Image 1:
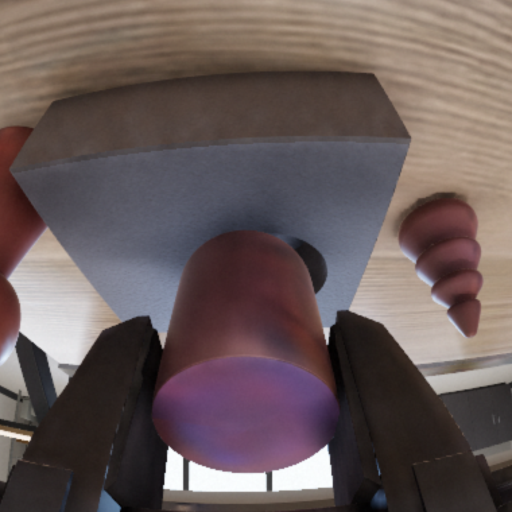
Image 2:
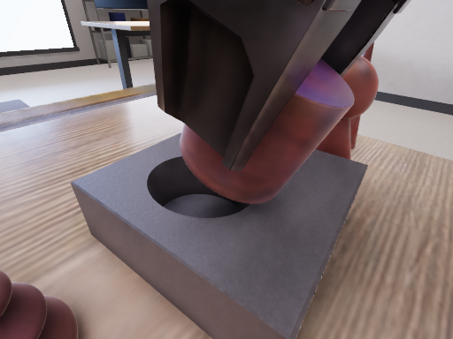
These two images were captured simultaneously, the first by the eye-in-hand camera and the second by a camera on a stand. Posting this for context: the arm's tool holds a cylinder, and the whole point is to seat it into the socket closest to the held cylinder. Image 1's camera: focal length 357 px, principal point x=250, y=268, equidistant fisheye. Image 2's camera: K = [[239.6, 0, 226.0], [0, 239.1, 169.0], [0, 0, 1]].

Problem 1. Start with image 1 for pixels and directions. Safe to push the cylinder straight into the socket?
No. Swing the cylinder's tail end 24° away from the viewer, pivoting on its leading end. Shift the cylinder 5 mm to the right and 11 mm away from the viewer. Then push it straight in.
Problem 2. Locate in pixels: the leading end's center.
x=245, y=298
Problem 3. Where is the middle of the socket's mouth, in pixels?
x=263, y=280
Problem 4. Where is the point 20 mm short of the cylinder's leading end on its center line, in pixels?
x=245, y=352
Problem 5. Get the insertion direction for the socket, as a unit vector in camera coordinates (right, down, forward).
[-0.01, -0.84, 0.54]
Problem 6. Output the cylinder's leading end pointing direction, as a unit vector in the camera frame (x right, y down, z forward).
[0.00, -0.54, 0.84]
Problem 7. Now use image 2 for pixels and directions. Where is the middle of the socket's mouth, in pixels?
x=201, y=180
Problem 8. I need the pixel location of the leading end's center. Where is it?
x=230, y=159
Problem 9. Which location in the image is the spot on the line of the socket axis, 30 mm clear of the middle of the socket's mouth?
x=198, y=108
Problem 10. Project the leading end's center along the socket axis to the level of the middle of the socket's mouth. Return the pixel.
x=229, y=184
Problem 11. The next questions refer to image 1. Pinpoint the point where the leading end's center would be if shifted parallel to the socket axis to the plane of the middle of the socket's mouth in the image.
x=245, y=261
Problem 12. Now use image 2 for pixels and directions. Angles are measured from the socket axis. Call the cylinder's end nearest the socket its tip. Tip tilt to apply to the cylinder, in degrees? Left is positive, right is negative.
-18°
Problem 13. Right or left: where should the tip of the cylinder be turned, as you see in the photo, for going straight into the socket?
right
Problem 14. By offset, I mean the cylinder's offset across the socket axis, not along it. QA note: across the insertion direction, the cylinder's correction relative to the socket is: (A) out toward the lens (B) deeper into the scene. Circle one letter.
B
